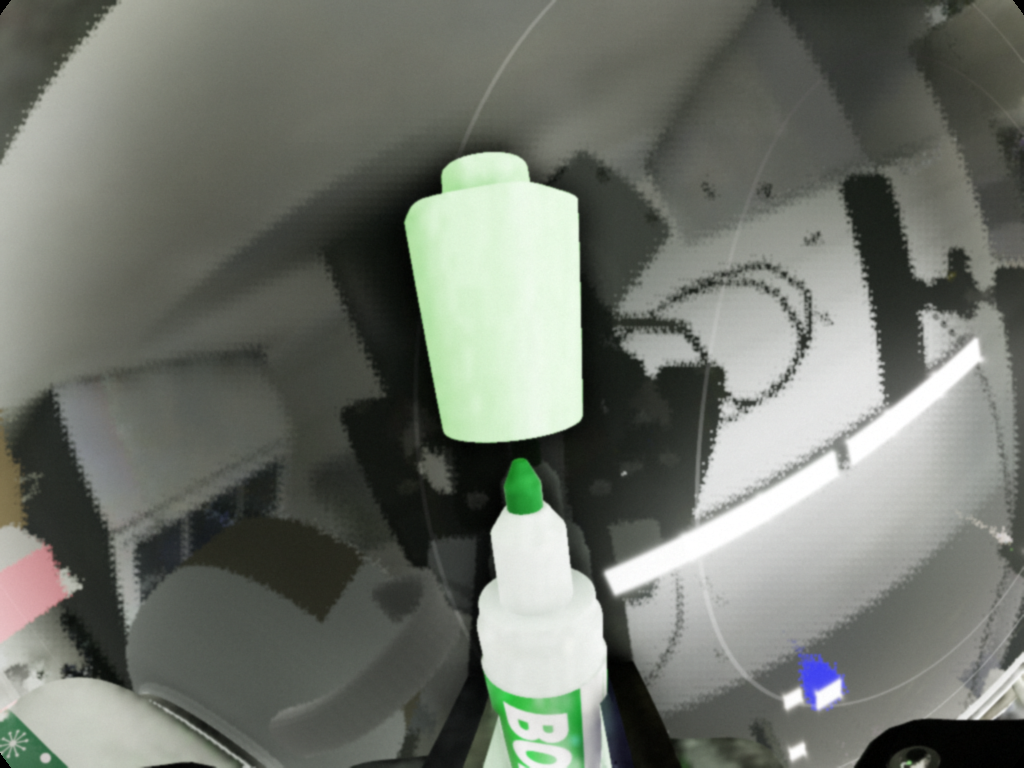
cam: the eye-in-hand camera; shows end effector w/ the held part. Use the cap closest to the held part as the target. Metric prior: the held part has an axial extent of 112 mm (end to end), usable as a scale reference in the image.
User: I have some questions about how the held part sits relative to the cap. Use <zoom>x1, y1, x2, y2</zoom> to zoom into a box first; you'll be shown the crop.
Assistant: <zoom>390, 390, 680, 680</zoom>
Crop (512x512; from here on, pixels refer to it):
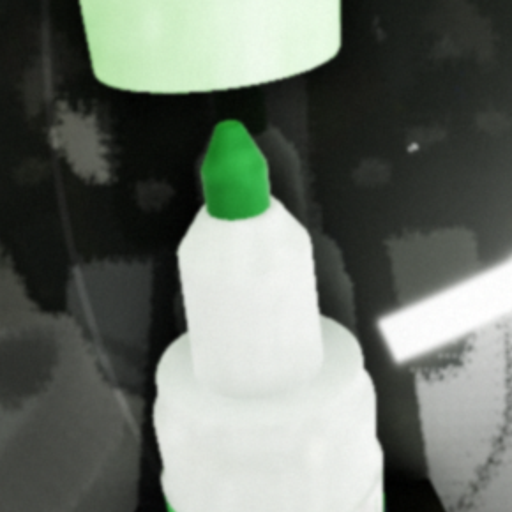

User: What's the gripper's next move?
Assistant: It's lined up and straight, so push it straight in.
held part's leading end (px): (228, 123)
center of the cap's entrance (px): (216, 56)
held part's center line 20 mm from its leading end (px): (259, 370)
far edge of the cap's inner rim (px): (214, 33)
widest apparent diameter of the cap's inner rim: 224 px
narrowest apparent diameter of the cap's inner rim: 53 px
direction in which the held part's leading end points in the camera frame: [-0.12, -0.98, -0.14]
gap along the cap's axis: 5 mm
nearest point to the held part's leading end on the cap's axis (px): (225, 131)
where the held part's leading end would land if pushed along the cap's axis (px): (220, 50)
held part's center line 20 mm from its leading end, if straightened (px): (256, 370)
